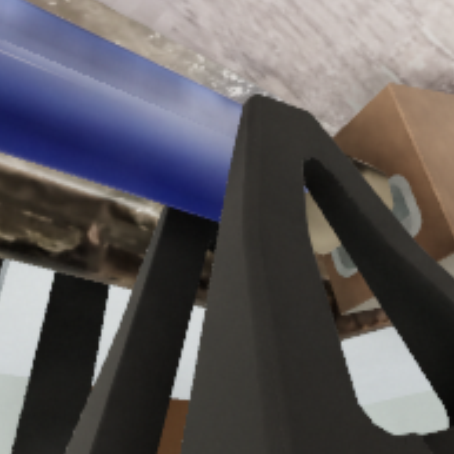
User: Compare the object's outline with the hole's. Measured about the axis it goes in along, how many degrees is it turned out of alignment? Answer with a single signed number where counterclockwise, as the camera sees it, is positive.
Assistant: +4 degrees

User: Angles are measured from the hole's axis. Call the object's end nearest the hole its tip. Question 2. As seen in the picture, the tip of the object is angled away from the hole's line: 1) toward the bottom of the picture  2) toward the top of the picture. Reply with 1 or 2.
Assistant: 1

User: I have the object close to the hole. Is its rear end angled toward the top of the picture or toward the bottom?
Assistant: Top

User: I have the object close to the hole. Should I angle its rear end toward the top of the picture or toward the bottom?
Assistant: Bottom

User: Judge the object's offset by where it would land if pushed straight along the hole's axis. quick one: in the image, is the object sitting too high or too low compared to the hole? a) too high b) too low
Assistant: a

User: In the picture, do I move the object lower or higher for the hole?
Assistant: Move it lower in the picture.
